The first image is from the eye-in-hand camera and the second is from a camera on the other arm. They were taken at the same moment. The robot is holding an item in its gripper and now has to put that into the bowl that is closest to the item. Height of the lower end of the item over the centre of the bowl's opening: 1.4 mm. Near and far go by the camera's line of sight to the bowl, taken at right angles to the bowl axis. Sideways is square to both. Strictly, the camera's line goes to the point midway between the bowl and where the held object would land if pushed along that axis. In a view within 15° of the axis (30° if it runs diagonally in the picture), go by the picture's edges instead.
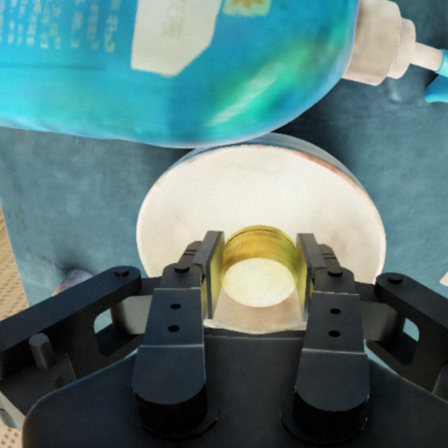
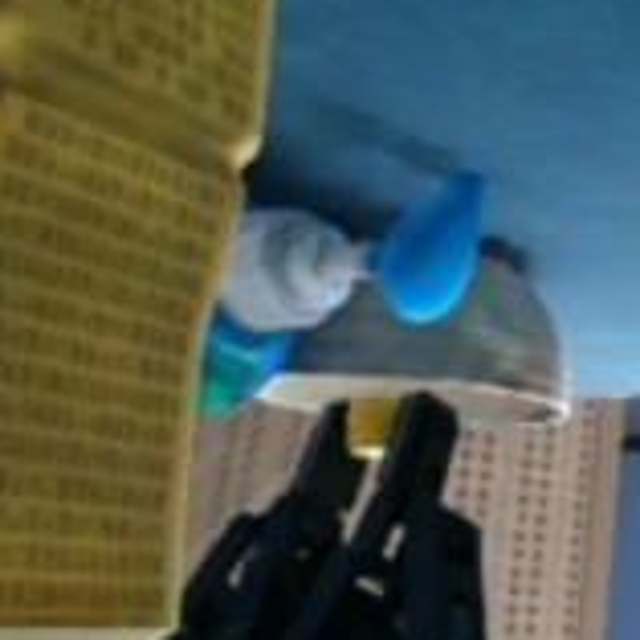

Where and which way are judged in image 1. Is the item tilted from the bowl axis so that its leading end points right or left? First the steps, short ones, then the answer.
Leading end at [259, 253]
10 mm back along its center line: [259, 269]
If it were straight, that would be at [257, 269]
The difference has a component of 1.7 px right
At about 2.4 px/mm, that's 1.7 / 2.4 = 0.7 mm
Its back end leans asin(0.7 / 10) = 4° that way, so its leading end points left
Final answer: left
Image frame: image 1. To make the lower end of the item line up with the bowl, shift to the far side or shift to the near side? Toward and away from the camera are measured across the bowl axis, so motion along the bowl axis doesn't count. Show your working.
Image 1: leading end at [259, 253], bowl at [257, 263]
Image 2: leading end at [396, 403], bowl at [409, 403]
Let g be the gap along the axis, d the offset away from image 1's camera, and s the offset to the right in image 1
s ≈ 0.3 mm
In image 1 it looks -4.6 mm out along the axis: 0.67 g + 0.74 d = -4.6
In image 2 it looks 0.6 mm out along the axis: 0.99 g + 0.11 d - 0.09 s = 0.6
Solving: g = 1.5 mm, d = -7.5 mm
Final answer: far side
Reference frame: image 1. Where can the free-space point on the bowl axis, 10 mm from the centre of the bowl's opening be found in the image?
[255, 279]
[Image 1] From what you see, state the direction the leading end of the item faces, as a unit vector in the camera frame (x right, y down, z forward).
[0.01, -0.46, 0.89]
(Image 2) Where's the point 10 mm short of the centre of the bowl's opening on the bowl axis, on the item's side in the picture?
[406, 429]
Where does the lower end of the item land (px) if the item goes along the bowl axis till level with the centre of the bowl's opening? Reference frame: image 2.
[396, 400]
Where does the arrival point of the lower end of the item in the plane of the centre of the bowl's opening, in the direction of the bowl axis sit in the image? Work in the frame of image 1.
[260, 251]
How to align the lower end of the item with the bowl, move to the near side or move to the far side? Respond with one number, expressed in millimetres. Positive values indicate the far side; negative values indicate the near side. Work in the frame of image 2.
5.9
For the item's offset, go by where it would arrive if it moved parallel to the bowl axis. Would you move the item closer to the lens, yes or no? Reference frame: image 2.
No
